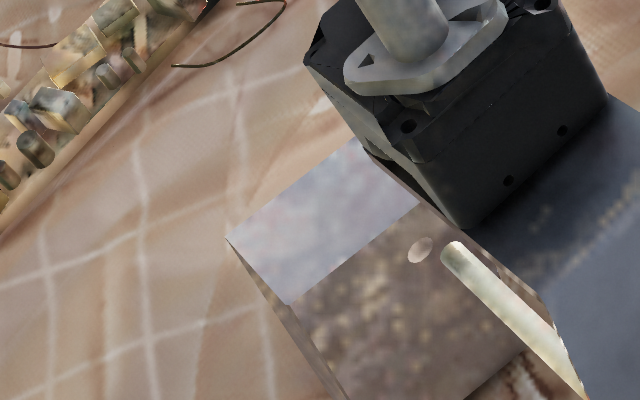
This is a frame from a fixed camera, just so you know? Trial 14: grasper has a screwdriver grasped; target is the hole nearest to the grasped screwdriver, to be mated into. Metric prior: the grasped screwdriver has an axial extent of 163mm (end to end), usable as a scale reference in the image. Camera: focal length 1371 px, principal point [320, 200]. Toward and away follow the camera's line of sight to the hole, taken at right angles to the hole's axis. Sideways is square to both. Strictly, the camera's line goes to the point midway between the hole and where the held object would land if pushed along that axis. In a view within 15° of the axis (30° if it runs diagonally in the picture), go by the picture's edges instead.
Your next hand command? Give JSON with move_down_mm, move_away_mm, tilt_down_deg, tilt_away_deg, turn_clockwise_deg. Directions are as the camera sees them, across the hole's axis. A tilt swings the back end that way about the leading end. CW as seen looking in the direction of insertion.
{"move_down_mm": 4.4, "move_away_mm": 3.4, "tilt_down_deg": 1, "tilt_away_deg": 2, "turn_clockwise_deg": 0}
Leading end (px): [450, 252]
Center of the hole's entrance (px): [420, 250]
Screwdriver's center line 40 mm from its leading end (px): [563, 350]
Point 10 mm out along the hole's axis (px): [445, 273]
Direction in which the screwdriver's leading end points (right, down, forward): [-0.52, -0.48, 0.71]
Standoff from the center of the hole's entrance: 9.7 mm
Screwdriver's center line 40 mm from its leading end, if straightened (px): [562, 355]
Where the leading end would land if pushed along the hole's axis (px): [426, 230]
